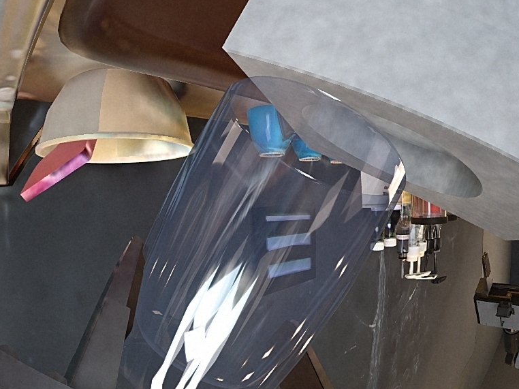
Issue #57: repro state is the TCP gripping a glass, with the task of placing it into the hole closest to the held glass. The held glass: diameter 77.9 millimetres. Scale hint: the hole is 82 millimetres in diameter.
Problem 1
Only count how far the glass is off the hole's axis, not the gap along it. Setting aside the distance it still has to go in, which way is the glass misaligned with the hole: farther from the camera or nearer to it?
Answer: Nearer

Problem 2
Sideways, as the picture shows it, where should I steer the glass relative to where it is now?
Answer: Further right

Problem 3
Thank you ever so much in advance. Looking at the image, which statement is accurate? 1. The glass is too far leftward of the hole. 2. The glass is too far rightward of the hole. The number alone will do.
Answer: 1

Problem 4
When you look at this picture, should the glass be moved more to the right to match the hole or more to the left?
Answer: right

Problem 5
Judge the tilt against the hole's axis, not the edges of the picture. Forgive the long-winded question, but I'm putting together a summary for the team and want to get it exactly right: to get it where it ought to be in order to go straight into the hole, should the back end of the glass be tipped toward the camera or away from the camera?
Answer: Away

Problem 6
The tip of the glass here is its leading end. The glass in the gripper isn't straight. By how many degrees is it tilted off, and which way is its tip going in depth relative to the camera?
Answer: 14°, tip away from the camera

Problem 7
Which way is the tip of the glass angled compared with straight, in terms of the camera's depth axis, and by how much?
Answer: Away from the camera, 14°
